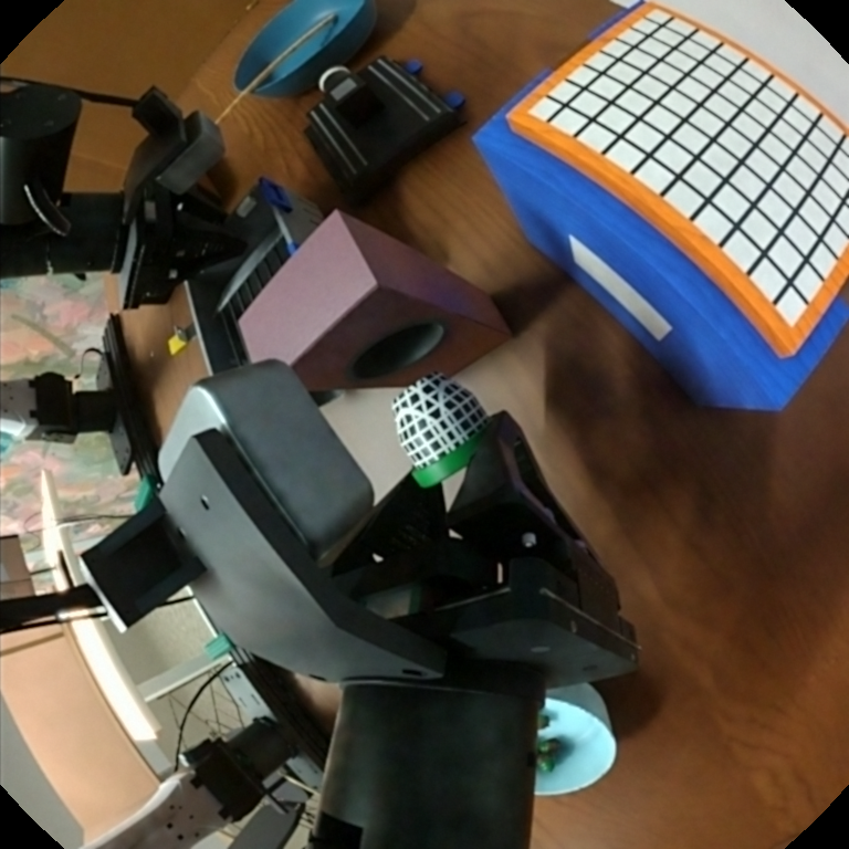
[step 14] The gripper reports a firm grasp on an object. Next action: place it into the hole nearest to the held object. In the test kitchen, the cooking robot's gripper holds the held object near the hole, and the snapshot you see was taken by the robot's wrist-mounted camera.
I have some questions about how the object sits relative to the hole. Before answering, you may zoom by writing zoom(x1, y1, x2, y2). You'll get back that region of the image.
zoom(290, 260, 500, 470)
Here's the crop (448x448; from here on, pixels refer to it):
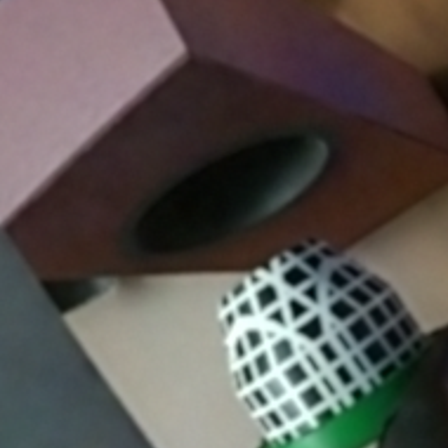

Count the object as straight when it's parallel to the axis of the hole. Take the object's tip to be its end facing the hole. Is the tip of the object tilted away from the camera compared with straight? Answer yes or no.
no

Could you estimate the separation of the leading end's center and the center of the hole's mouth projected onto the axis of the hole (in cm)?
1.7 cm

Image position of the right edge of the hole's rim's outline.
(327, 150)

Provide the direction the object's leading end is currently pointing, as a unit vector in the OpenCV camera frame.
[-0.57, -0.82, -0.02]

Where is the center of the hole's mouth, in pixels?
(231, 198)

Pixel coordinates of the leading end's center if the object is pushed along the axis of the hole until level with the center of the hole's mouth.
(231, 202)

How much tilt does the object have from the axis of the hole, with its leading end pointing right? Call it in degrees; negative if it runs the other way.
-7.7

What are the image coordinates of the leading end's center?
(266, 270)

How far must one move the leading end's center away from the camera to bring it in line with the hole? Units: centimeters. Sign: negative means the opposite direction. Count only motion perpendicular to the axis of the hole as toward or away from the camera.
-0.2
